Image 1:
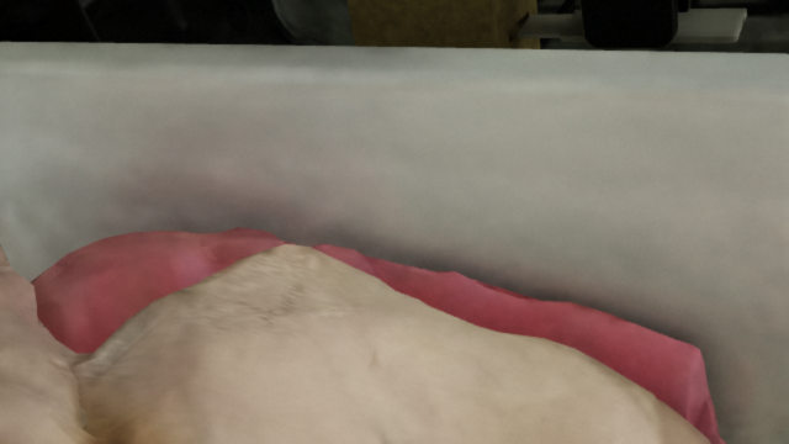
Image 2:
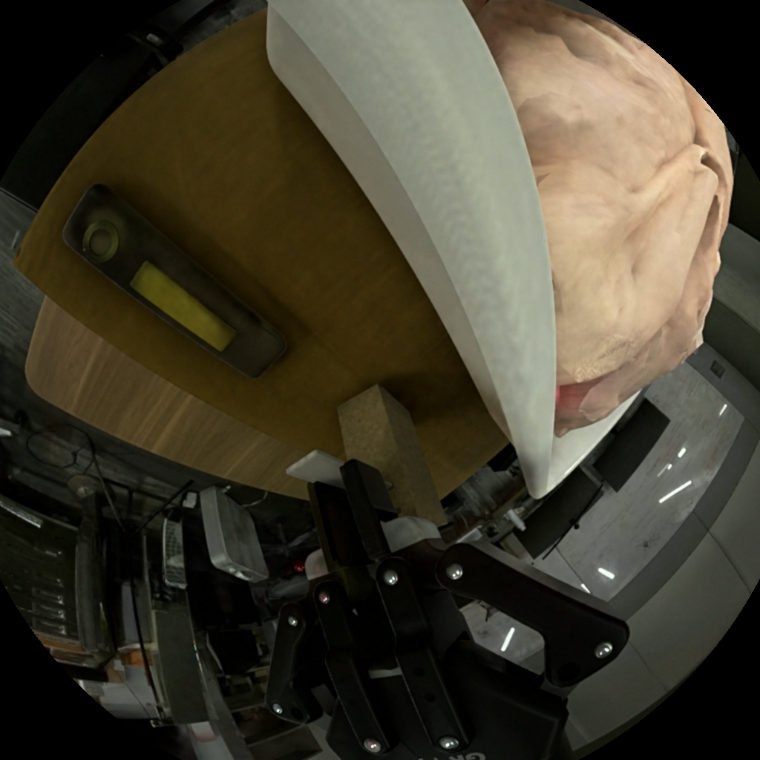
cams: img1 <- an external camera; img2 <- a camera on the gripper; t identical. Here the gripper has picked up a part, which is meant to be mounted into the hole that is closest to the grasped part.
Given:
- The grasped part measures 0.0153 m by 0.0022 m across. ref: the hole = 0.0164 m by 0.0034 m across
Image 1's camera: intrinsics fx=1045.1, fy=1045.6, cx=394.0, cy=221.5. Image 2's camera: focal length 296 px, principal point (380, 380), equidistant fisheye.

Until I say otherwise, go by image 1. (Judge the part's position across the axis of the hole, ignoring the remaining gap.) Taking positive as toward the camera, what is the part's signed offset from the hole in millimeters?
+2.9 mm

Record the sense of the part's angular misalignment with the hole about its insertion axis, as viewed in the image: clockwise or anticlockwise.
anticlockwise

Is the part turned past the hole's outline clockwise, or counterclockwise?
counterclockwise
